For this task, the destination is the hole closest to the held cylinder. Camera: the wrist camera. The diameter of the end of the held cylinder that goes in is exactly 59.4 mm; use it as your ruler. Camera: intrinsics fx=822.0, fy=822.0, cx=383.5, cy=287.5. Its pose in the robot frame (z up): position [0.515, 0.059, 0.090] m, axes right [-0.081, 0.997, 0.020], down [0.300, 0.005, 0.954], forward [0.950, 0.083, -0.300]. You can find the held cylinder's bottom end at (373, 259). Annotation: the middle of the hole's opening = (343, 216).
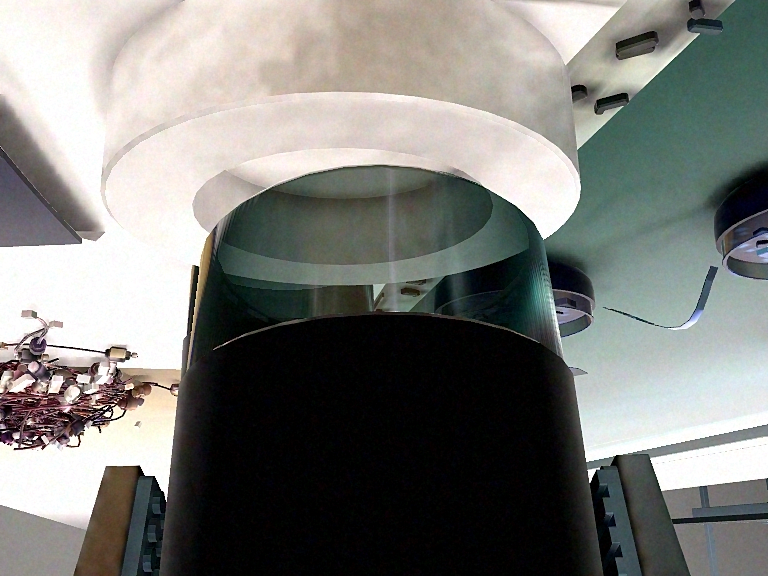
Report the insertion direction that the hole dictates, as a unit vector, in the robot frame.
[0.00, 0.00, -1.00]
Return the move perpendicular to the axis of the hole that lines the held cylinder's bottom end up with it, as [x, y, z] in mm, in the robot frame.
[24.7, -4.3, 0.0]
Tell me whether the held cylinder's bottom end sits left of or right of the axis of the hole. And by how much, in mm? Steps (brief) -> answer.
Leading end at (373, 259), hole at (343, 216)
Gap along the axis ≈ 18.3 mm
Pushed straight in, it lands at (372, 164)
Its miss has a component of 28.7 px right
Scale that way ≈ 5.11 px/mm
Offset = 28.7 / 5.11 = 5.6 mm
=> right, 5.6 mm
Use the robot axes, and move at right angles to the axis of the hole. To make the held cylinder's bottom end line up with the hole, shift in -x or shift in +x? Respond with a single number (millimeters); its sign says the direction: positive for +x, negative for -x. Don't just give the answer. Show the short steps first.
Move right ≈ -5.6 mm, along [-0.05, 1.00, 0.00]
Move away from the camera ≈ 24.4 mm, along [1.00, 0.05, 0.00]
x: -5.6 × -0.05 + 24.4 × 1.0 = 24.7 mm
=> 24.7
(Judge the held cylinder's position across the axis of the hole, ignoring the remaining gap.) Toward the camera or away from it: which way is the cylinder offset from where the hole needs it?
Toward
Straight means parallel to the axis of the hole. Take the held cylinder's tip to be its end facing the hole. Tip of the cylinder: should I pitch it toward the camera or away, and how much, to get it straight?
Toward, 12°
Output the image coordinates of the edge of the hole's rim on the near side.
(340, 147)
